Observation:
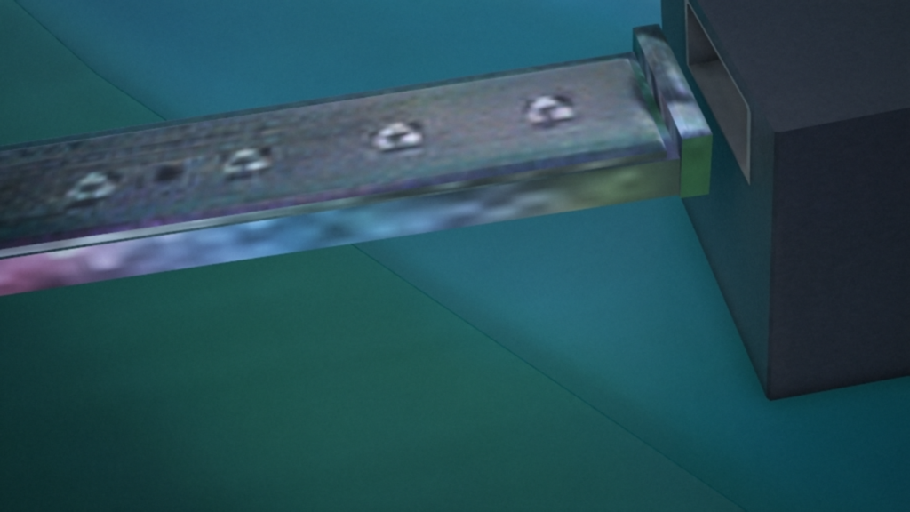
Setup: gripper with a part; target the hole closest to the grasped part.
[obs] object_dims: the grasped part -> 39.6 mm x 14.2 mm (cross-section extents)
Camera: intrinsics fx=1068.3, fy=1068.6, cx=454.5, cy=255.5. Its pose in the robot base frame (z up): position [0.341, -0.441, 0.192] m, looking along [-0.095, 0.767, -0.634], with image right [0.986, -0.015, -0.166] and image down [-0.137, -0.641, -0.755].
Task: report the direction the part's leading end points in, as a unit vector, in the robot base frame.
[1.00, 0.08, -0.05]
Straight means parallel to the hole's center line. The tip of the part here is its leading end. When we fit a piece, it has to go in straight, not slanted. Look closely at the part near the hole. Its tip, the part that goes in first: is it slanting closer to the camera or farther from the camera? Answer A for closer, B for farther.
B
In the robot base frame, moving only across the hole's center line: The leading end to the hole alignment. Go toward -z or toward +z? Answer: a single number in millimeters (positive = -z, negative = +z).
-4.1
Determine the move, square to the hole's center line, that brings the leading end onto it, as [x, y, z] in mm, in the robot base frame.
[0.1, -1.8, 4.1]
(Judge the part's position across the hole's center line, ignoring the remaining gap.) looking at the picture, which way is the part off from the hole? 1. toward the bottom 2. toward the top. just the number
1
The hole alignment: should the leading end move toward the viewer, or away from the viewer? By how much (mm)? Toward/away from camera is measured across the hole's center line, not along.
Toward, 3.7 mm
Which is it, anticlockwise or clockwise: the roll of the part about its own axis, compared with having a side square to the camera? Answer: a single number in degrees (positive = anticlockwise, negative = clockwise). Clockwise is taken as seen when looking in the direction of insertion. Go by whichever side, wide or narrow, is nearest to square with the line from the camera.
-35.3
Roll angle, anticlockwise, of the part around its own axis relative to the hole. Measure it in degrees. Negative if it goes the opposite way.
-1.9
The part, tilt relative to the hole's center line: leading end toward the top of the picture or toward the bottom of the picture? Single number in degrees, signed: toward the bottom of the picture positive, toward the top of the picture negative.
2.4
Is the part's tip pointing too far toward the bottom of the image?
Yes
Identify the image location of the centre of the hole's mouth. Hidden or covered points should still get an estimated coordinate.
[715, 84]
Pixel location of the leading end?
[682, 103]
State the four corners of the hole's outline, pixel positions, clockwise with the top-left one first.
[686, 1], [747, 106], [746, 176], [688, 65]
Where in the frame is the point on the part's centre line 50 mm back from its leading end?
[428, 140]
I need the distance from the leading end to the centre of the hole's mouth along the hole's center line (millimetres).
5.9 mm
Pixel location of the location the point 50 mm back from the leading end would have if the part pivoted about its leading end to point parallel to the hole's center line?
[430, 151]
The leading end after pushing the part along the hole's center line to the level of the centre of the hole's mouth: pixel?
[712, 97]
